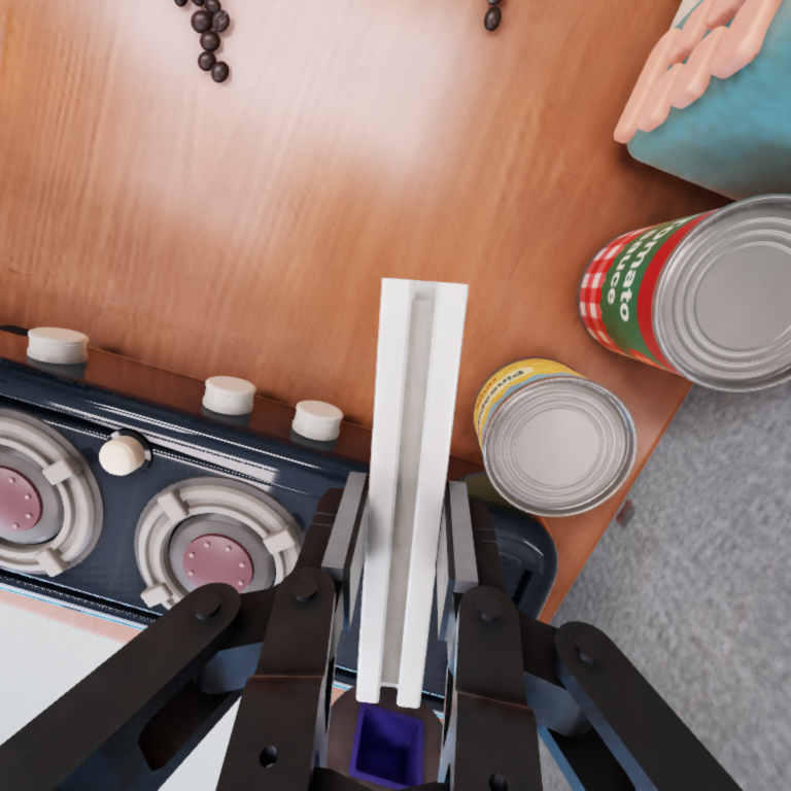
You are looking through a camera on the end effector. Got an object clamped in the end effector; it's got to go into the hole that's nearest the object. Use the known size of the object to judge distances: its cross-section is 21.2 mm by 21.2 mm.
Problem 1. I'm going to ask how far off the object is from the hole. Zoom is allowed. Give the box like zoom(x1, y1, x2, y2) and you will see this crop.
zoom(200, 401, 590, 791)
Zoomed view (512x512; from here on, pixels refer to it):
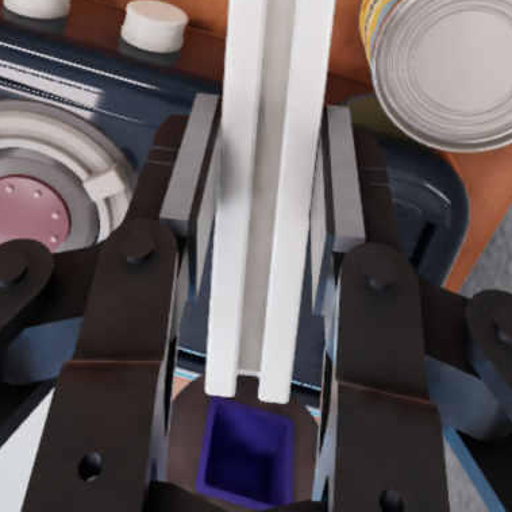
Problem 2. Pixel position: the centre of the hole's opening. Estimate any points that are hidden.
x=248, y=452
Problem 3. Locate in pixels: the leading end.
x=249, y=360
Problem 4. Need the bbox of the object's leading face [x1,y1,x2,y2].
[203, 322, 289, 404]
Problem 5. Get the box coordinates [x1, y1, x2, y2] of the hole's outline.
[203, 402, 287, 509]
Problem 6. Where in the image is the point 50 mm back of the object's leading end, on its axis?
x=263, y=198
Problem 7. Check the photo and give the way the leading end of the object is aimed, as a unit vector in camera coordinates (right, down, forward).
[-0.07, 0.96, 0.27]
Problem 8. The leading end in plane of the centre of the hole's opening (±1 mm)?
No
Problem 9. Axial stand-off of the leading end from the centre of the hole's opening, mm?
33.6 mm
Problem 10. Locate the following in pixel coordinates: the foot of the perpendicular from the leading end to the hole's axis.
x=281, y=364
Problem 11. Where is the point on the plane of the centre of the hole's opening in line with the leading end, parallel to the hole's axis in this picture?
x=218, y=449
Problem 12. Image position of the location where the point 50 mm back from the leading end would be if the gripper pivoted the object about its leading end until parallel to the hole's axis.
x=304, y=205
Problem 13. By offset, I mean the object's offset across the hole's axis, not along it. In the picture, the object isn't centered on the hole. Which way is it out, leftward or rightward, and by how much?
Leftward, 8.0 mm
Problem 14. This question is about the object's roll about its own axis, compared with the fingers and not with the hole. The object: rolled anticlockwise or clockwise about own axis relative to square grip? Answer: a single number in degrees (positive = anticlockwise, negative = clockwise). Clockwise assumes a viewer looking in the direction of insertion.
0.1
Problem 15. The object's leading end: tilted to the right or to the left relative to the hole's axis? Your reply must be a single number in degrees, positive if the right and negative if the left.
10.8
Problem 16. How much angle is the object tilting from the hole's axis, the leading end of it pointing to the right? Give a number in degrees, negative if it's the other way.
10.8
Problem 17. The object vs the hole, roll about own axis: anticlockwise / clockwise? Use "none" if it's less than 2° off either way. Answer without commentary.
none
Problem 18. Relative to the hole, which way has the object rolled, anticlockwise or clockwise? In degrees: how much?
Anticlockwise, 1.3°
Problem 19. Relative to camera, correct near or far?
Far
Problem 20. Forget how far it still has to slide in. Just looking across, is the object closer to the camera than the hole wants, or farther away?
closer
